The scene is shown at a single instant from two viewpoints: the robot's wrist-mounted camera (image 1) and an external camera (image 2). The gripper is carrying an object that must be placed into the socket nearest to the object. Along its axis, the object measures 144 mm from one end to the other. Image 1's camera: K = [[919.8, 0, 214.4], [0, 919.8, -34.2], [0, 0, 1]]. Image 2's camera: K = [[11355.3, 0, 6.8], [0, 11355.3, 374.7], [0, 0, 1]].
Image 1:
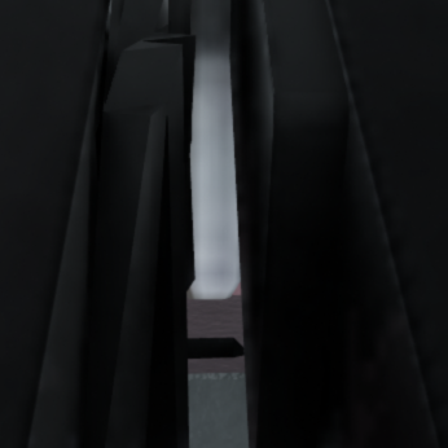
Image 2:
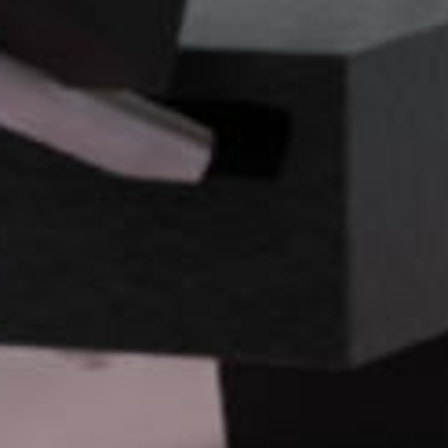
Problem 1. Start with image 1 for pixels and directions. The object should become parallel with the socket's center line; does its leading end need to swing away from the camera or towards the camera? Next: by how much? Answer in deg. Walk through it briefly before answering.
If it were straight, the object would be seen about 68° from end-on
It's seen about 50° from end-on
Its rear end leans 68 - 50 = 18° towards the camera, so its leading end points away from the camera
=> 18 degrees towards
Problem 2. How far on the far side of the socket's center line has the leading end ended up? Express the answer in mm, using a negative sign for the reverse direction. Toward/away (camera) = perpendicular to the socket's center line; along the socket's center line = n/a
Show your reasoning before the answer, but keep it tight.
Image 1: leading end at [206, 289], socket at [200, 348]
Image 2: leading end at [171, 154], socket at [222, 138]
Let g be the gap along the axis, d the offset away from image 1's camera, and s the offset to the right in image 1
s ≈ 0.7 mm
In image 1 it looks 5.9 mm out along the axis: 0.9 g + 0.43 d = 5.9
In image 2 it looks 0.0 mm across the axis (down is positive): 0.94 d - 0.34 s = 0.0
Solving: g = 6.4 mm, d = 0.3 mm
=> +0.3
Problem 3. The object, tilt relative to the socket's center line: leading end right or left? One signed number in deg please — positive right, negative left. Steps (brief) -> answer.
Leading end at [206, 289]
30 mm back along its center line: [208, 36]
If it were straight, that would be at [203, 12]
The difference has a component of 4.2 px right
At about 9.86 px/mm, that's 4.2 / 9.86 = 0.4 mm
Its rear end leans asin(0.4 / 30) = 1° that way, so its leading end points left
=> -1
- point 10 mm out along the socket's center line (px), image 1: [199, 257]
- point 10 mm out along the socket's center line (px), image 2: [158, 159]
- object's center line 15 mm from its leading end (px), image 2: [74, 111]
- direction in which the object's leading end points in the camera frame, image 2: [0.40, 0.15, 0.90]
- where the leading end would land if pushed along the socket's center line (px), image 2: [212, 141]
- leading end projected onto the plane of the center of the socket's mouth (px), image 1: [206, 346]
